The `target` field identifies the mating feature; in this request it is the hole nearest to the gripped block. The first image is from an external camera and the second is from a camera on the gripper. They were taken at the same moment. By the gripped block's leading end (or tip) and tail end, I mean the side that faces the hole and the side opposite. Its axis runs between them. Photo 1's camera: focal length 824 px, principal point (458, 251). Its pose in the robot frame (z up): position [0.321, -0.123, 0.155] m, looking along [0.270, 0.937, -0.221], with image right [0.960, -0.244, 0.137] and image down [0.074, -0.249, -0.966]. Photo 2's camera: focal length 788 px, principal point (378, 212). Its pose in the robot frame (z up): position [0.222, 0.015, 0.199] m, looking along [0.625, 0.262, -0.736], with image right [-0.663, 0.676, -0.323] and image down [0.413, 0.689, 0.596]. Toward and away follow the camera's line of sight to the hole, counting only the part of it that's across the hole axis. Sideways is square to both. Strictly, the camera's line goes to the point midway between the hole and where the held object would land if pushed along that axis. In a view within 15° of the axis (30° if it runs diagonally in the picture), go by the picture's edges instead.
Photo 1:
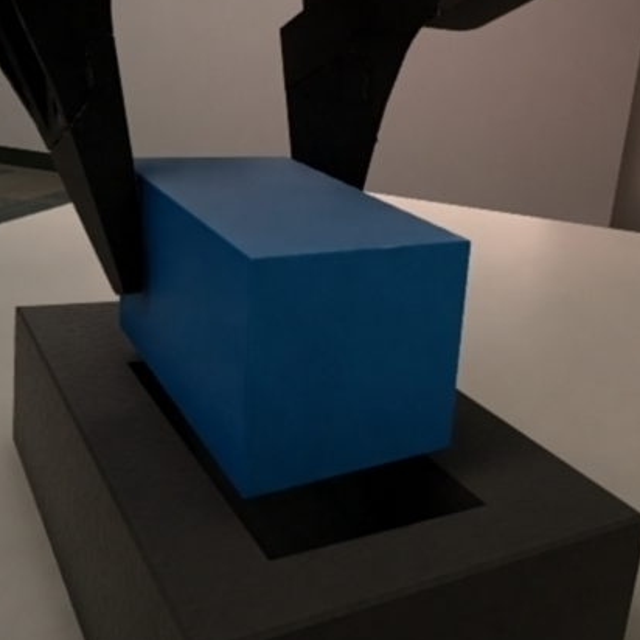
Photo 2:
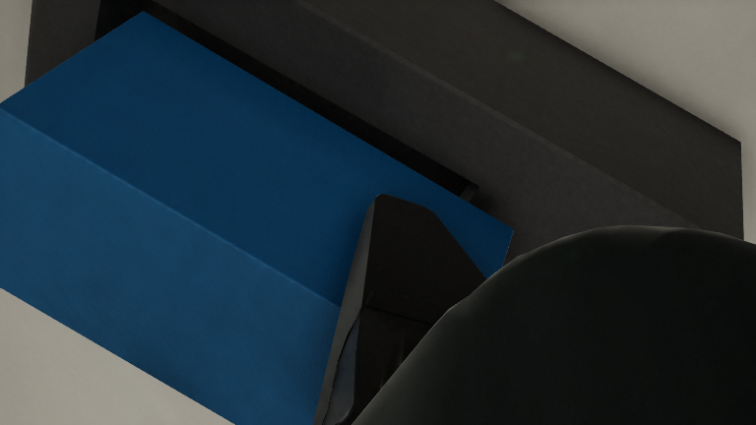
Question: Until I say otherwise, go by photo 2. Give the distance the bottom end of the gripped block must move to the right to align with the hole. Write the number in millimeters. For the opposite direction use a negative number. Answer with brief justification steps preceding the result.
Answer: Leading end at (293, 192), hole at (263, 154)
Gap along the axis ≈ 6.0 mm
Pushed straight in, it lands at (305, 175)
Its miss has a component of 46.2 px to the right
Scale that way ≈ 4.85 px/mm
Offset = 46.2 / 4.85 = 9.5 mm
Answer: -9.5
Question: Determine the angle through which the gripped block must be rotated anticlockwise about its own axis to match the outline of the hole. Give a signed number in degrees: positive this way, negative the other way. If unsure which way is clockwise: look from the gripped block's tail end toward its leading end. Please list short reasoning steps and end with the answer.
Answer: Across its leading end, its midline runs from (122, 91) to (464, 292)
Matched to the hole, that would run from (121, 92) to (465, 291)
So it's rolled about 1° clockwise
Answer: 1
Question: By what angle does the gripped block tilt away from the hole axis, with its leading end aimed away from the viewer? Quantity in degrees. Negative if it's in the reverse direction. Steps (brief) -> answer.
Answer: Leading end at (293, 192)
30 mm back along its center line: (225, 284)
If it were straight, that would be at (224, 291)
The difference has a component of 5.9 px toward the viewer
At about 3.54 px/mm, that's 5.9 / 3.54 = 1.7 mm
Its tail end leans asin(1.7 / 30) = 3° that way, so its leading end points away from the viewer
Answer: 3
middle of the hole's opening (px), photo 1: (285, 425)
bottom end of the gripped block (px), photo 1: (265, 380)
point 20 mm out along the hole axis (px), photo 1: (294, 332)
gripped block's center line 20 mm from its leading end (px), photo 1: (269, 289)
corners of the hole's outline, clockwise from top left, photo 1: (126, 362), (295, 346), (487, 505), (269, 561)
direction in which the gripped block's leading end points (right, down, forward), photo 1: [-0.10, 0.96, 0.27]
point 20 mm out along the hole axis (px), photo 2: (218, 212)
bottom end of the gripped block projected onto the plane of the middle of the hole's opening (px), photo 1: (263, 406)
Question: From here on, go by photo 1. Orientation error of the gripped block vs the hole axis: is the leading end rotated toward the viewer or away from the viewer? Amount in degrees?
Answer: 2 degrees away
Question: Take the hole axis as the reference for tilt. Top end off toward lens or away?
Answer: toward
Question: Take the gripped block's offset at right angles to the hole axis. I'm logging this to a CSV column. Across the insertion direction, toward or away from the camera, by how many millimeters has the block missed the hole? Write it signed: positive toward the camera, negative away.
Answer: -8.5
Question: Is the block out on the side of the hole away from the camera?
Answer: Yes
